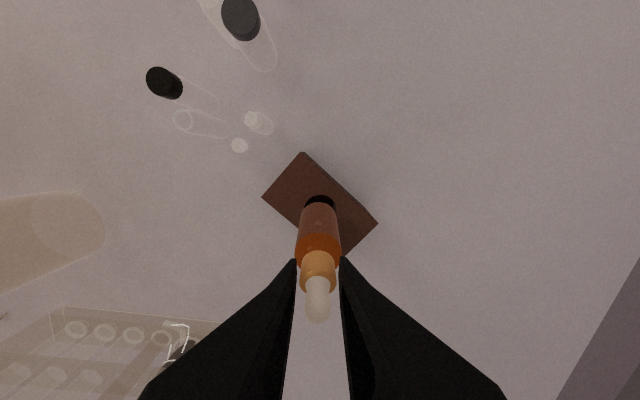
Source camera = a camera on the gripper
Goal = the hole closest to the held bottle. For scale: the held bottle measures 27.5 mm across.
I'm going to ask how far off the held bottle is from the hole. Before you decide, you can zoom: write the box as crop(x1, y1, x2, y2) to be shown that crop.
crop(240, 110, 460, 330)
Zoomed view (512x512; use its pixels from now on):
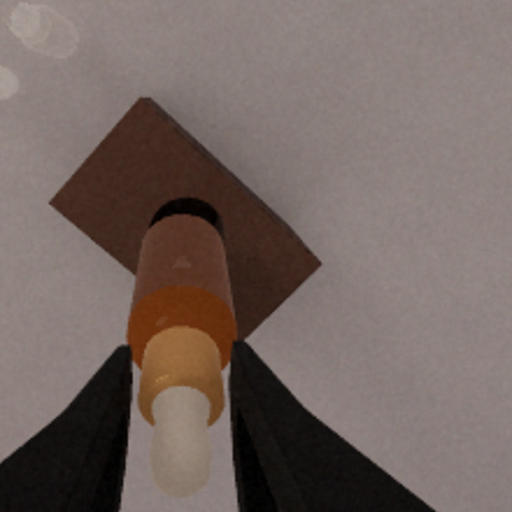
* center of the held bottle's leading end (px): (182, 249)
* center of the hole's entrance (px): (186, 234)
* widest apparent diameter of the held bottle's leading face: 82 px
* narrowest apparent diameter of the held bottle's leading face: 72 px
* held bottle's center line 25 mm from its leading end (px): (182, 291)
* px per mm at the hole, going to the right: 2.6
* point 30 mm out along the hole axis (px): (188, 261)
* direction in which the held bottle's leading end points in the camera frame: [0.00, -0.40, 0.92]

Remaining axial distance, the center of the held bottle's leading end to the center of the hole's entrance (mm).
Can't tell exactly from this far: probably 12 to 31 mm. A closer look would settle it.
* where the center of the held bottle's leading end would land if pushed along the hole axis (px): (182, 234)

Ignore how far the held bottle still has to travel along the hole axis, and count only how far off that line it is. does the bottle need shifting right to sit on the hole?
yes

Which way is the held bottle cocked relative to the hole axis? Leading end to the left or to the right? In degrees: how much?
1 deg right

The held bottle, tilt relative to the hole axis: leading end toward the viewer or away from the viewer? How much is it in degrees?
10 deg toward
